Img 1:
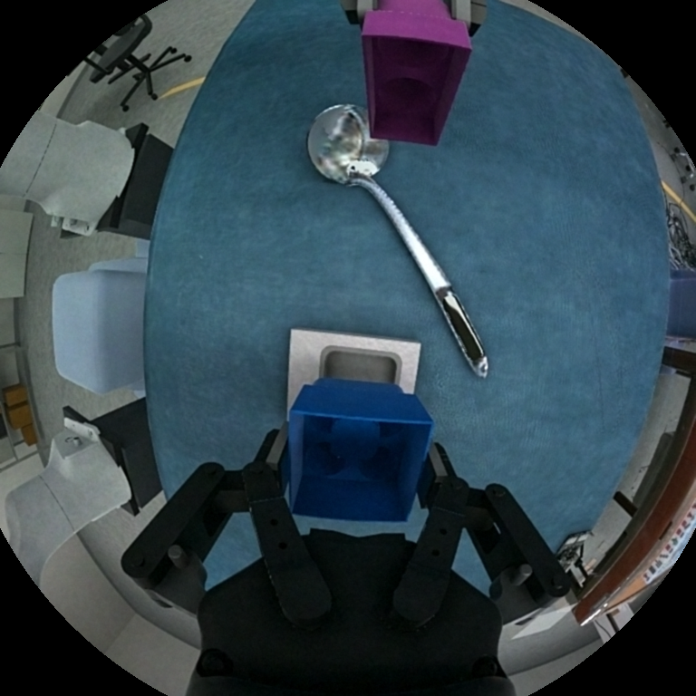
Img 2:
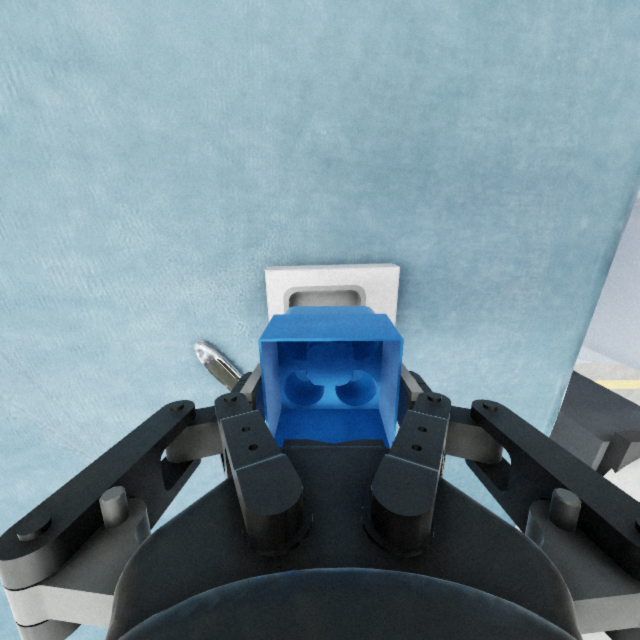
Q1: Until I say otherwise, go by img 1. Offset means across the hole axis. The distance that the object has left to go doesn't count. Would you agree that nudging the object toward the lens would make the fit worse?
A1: No
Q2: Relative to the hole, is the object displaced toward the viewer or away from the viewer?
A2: Away from the viewer
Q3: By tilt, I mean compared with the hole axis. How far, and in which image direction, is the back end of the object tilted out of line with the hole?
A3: 6° to the right
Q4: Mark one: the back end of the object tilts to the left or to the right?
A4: right
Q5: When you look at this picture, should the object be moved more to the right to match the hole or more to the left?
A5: left
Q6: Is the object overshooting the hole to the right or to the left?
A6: right
